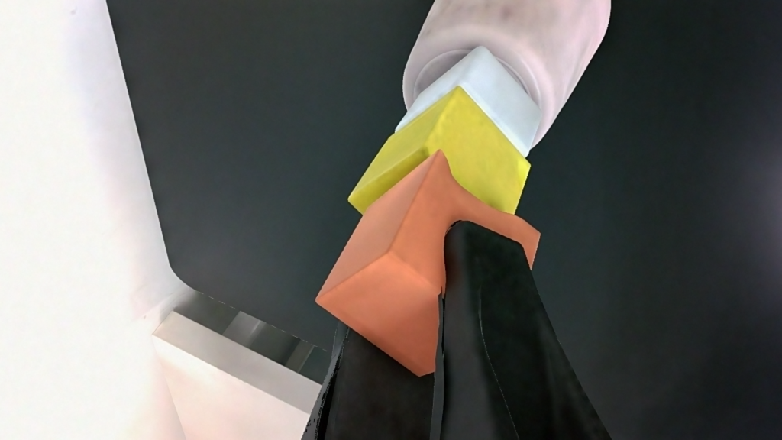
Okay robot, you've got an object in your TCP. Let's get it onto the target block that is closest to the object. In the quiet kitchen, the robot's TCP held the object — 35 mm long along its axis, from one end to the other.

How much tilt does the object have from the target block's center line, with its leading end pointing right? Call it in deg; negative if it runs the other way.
-1
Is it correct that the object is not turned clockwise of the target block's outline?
Yes
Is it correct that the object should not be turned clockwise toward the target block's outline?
No
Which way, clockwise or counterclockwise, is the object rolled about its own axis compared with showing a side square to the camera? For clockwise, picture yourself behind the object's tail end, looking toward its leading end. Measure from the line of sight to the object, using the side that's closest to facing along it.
clockwise
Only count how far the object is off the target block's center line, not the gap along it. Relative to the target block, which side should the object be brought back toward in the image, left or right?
Left
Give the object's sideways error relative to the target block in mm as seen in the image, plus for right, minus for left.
+6.7 mm
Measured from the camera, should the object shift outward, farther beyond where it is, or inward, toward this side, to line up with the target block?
Outward
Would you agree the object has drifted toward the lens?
Yes
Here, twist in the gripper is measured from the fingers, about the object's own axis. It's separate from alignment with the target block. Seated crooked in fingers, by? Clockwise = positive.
-5°
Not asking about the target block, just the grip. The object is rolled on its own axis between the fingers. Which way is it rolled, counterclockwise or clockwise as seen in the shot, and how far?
Counterclockwise, 5°
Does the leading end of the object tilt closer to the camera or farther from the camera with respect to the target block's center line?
closer
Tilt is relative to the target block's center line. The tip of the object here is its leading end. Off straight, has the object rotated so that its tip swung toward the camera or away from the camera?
Toward the camera
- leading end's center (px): (449, 218)
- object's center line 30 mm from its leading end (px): (412, 305)
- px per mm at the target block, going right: 3.5
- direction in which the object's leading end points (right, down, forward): [0.36, -0.69, 0.63]
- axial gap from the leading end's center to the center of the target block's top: 0.0018 m
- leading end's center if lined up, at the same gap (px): (420, 223)
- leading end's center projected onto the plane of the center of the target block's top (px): (452, 214)
